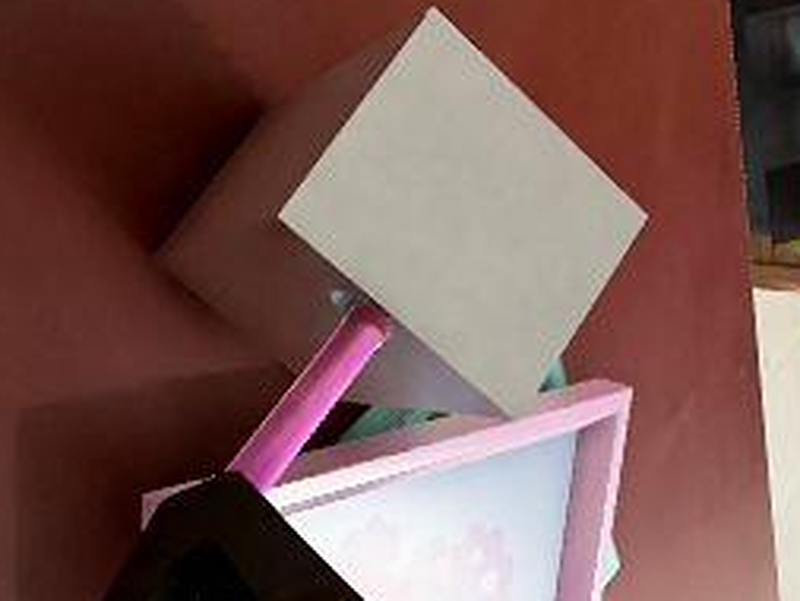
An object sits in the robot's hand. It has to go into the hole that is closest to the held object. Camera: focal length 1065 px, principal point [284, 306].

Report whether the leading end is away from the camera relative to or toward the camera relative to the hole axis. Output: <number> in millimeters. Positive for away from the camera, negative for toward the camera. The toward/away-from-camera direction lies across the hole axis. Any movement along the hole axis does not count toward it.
-7.5
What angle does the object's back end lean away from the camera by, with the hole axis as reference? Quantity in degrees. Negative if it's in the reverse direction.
-17
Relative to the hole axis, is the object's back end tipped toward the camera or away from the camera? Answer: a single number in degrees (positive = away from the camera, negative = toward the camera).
-17
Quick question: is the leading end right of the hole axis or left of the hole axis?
right
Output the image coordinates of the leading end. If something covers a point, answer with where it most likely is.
[374, 316]
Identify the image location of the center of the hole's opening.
[360, 313]
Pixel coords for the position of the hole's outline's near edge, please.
[366, 304]
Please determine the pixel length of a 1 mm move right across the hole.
5.6
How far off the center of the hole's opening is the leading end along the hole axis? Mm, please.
1.3 mm
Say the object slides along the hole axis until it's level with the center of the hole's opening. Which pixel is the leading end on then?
[378, 310]
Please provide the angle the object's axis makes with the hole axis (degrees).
17 deg
